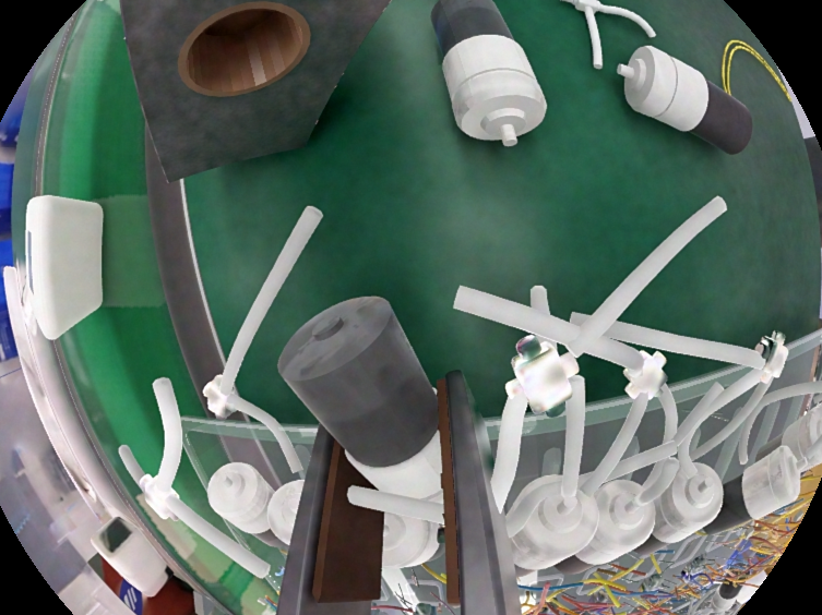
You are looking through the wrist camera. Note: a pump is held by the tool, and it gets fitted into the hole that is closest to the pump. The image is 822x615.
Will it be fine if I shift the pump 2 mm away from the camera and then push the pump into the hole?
Not yet. That move goes the wrong way. Tilt the pump's back end 10° left and 17° toward the camera, pivoting on its leading end. Move the pump 2 mm toward the camera. Then slide it straight in.
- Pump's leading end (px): [325, 324]
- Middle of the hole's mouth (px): [244, 54]
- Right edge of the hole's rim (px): [302, 39]
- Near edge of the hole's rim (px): [236, 11]
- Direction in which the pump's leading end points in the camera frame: [-0.39, -0.80, -0.46]
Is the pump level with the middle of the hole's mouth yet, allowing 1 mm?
No
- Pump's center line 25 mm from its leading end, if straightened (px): [375, 438]
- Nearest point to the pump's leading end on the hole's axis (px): [328, 324]
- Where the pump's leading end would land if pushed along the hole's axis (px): [244, 60]
